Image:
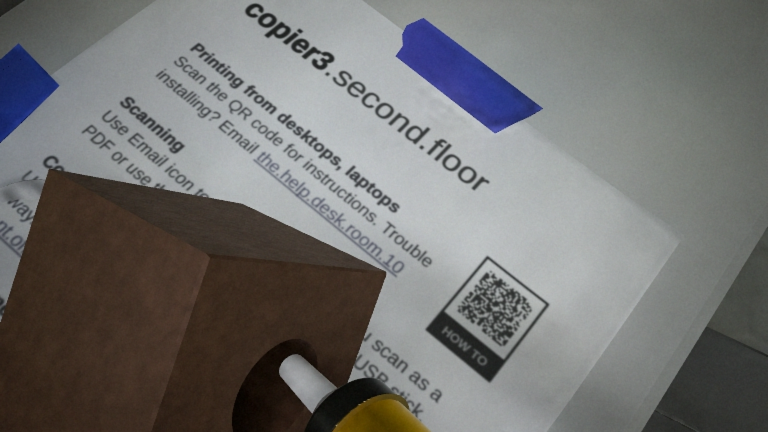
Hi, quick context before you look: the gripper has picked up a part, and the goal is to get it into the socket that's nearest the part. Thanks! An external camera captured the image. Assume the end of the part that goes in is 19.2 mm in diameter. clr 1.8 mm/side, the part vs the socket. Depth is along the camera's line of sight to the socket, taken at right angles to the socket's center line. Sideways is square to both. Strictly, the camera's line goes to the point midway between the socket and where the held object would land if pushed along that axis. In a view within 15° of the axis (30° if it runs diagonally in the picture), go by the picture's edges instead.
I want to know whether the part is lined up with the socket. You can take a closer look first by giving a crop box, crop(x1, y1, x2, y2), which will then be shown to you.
crop(200, 202, 430, 432)
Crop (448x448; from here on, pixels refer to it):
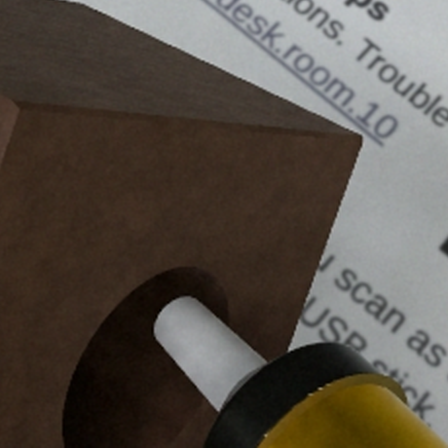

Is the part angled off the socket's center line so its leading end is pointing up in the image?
Yes

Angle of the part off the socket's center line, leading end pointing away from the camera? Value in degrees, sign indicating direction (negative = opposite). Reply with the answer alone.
5

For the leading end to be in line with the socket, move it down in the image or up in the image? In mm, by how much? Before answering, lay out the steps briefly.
Leading end at [175, 318], socket at [149, 372]
Gap along the axis ≈ 1.1 mm
Pushed straight in, it lands at [167, 313]
Its miss has a component of 59.6 px up in the image
Scale that way ≈ 10.44 px/mm
Offset = 59.6 / 10.44 = 5.7 mm
=> Down, 5.7 mm

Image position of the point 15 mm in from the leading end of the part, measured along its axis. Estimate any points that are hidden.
[264, 409]

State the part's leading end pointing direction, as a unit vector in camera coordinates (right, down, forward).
[-0.62, -0.44, 0.65]

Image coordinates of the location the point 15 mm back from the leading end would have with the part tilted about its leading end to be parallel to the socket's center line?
[290, 387]
